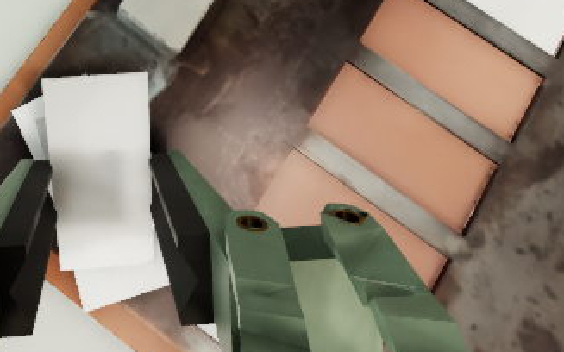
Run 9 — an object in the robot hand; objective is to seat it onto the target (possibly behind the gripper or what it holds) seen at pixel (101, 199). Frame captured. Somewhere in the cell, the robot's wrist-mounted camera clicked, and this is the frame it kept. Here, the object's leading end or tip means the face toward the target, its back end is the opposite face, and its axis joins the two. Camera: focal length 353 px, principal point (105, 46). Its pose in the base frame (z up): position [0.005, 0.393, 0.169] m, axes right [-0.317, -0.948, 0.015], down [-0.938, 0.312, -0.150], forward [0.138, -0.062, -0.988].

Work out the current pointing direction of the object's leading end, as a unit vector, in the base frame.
[0.35, -0.10, -0.93]

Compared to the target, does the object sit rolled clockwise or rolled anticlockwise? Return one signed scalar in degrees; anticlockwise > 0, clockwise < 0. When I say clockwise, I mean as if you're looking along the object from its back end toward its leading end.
-12

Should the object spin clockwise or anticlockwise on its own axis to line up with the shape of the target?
Anticlockwise

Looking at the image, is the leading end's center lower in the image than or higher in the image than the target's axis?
Higher

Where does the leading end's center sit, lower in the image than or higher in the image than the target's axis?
Higher

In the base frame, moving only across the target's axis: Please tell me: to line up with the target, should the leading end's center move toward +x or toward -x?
-x

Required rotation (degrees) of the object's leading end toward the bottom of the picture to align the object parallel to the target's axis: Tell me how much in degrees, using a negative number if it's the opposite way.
+22
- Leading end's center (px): (101, 175)
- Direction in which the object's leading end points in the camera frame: [-0.03, -0.22, 0.97]

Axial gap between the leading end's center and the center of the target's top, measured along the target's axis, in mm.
Hard to tell from nearly end-on: about 2 to 19 mm. A side view would help.
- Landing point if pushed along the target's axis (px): (101, 166)
